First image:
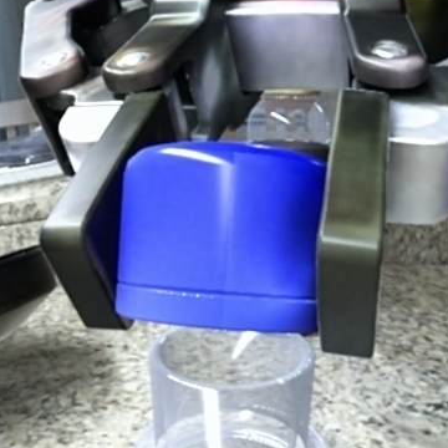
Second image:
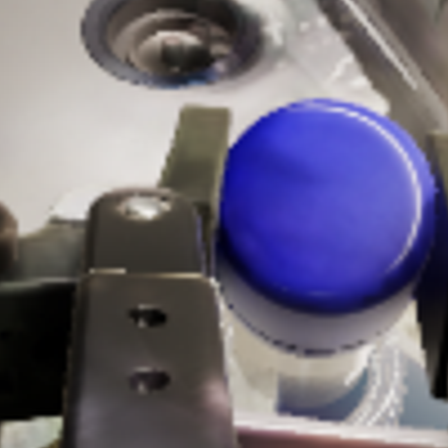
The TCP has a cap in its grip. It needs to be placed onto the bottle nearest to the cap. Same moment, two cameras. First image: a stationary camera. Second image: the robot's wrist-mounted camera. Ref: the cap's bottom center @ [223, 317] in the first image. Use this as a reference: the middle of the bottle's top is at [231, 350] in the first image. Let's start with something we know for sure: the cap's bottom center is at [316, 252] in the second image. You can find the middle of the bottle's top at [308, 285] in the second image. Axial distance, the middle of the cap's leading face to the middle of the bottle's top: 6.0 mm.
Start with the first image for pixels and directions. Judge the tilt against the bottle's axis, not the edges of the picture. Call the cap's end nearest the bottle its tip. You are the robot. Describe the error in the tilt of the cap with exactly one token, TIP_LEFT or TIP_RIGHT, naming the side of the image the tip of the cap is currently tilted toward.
TIP_LEFT
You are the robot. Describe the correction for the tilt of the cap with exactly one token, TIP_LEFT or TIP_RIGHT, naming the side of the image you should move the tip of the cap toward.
TIP_RIGHT
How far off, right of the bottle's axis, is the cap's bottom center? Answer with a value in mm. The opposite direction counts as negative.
-1
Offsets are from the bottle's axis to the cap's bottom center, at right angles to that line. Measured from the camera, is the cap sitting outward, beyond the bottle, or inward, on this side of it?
Inward
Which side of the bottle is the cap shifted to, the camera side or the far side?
The camera side, 1 mm.
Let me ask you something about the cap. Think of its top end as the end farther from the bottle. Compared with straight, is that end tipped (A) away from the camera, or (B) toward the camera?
A
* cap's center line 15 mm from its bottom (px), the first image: [230, 214]
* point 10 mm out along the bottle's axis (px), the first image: [231, 287]
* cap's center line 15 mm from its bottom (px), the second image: [323, 216]
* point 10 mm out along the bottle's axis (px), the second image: [312, 245]
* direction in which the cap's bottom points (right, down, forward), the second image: [-0.06, 0.52, 0.85]
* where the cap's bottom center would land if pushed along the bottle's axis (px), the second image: [313, 276]
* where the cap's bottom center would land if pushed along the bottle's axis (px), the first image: [223, 354]
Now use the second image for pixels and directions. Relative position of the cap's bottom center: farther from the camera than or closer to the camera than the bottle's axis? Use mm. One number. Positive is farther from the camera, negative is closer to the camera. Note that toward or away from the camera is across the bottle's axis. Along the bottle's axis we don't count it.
2
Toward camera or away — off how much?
2 mm away from the camera.
